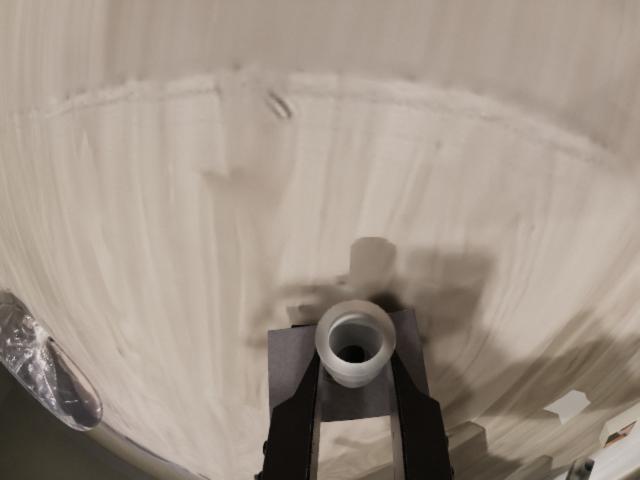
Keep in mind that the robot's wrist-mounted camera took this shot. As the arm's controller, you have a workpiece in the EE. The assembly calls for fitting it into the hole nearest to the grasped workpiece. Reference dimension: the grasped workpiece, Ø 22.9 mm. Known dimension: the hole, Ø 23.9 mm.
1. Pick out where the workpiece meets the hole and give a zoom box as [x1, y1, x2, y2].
[310, 280, 450, 420]
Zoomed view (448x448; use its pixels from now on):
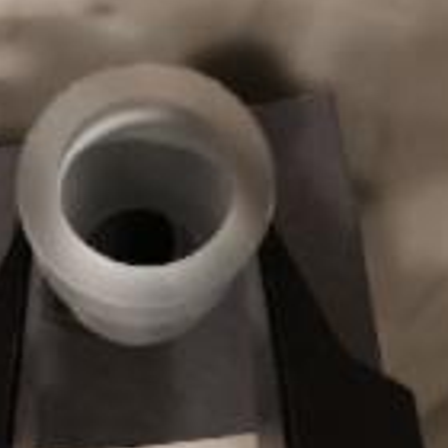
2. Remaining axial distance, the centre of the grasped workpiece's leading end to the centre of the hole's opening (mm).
Can't tell exactly when looking along the axis: probably 15 to 31 mm. A side view would settle it.
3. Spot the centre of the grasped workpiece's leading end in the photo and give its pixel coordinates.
[139, 267]
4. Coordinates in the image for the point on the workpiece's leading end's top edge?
[137, 191]
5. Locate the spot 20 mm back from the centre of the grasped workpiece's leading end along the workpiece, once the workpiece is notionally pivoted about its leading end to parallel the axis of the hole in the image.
[114, 241]
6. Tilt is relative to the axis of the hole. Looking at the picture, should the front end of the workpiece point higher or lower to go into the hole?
higher
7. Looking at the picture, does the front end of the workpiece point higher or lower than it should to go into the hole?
lower
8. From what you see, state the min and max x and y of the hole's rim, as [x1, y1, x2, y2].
[21, 173, 175, 323]
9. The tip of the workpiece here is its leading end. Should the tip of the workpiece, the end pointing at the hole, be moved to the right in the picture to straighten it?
Yes
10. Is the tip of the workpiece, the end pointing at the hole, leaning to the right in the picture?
No
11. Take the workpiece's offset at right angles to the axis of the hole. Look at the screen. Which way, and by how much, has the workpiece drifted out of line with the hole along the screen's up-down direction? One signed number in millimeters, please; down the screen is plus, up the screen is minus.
+7.0 mm
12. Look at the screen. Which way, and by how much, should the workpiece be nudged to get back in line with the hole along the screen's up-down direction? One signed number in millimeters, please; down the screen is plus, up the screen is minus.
-7.0 mm
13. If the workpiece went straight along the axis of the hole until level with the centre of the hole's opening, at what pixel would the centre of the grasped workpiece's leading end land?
[160, 288]
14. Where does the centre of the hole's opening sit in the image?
[97, 247]
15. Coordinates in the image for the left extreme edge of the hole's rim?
[21, 251]
